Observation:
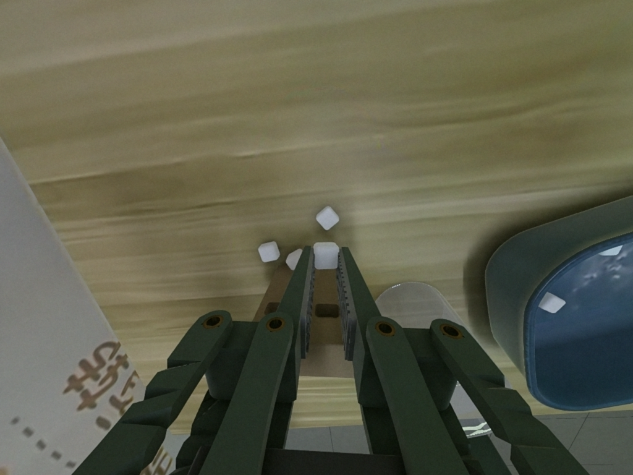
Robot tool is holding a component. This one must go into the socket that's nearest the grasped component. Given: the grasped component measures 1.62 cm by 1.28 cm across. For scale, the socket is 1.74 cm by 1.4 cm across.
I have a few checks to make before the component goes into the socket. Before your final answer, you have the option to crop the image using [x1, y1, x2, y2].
[240, 210, 370, 340]
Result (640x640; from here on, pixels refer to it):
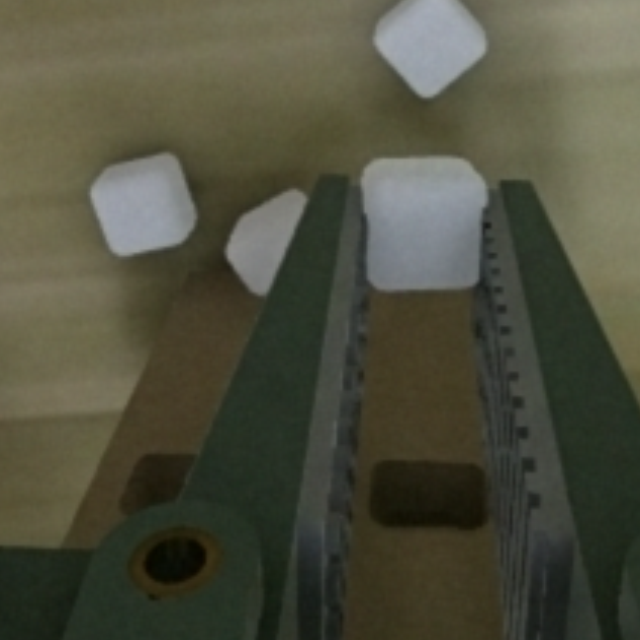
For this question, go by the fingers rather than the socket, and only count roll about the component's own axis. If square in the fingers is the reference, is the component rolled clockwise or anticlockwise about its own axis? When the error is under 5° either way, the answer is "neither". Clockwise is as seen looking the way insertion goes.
Anticlockwise
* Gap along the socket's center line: 31.7 mm
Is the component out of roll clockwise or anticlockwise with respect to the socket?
Anticlockwise
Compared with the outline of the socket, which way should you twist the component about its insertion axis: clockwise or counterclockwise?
Twist it clockwise.
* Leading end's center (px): (419, 276)
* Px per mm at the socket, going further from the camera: 4.7
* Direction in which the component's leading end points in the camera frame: [-0.02, 0.96, 0.28]
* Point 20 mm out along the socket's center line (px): (432, 375)
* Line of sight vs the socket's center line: 50°
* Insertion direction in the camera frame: [-0.01, 0.94, 0.34]
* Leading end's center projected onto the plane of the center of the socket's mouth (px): (415, 460)
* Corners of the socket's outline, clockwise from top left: (370, 459), (484, 463), (491, 529), (366, 525)
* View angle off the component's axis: 66°
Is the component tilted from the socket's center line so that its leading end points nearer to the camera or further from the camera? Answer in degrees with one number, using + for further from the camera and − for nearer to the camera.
-4
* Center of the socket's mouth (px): (428, 492)
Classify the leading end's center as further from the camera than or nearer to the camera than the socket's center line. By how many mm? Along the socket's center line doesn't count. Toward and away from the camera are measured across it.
Further, 6.9 mm
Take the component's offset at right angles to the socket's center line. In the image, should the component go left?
No
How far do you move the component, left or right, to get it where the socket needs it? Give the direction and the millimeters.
2.1 mm right
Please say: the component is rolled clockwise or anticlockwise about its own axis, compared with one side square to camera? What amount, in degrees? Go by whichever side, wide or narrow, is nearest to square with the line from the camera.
Anticlockwise, 11°
